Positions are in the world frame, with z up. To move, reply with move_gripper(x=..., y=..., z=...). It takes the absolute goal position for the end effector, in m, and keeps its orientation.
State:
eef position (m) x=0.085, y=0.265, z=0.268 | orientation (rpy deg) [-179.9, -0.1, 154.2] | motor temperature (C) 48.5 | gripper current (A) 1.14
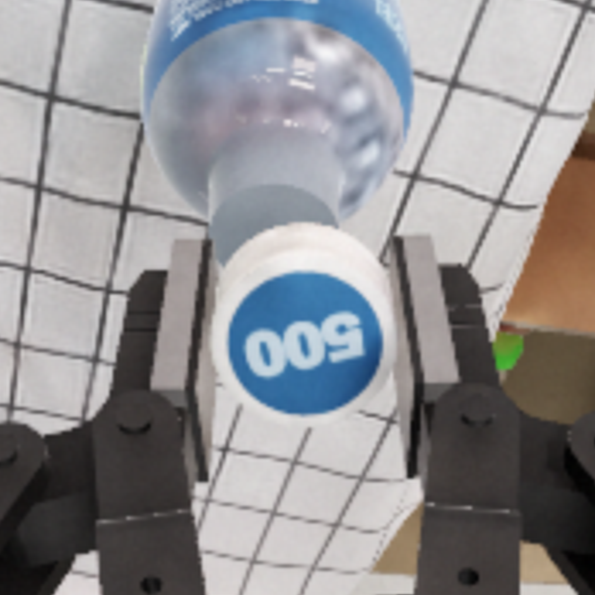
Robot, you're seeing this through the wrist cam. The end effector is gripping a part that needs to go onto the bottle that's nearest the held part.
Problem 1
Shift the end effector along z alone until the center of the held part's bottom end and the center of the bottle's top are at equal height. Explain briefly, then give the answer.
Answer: Now at x=0.085, y=0.265, z=0.268
Move by x=0.000, y=0.000, z=-0.021
x: 0.085 + 0.000 = 0.085
y: 0.265 + 0.000 = 0.265
z: 0.268 - 0.021 = 0.247
Answer: move_gripper(x=0.085, y=0.265, z=0.247)
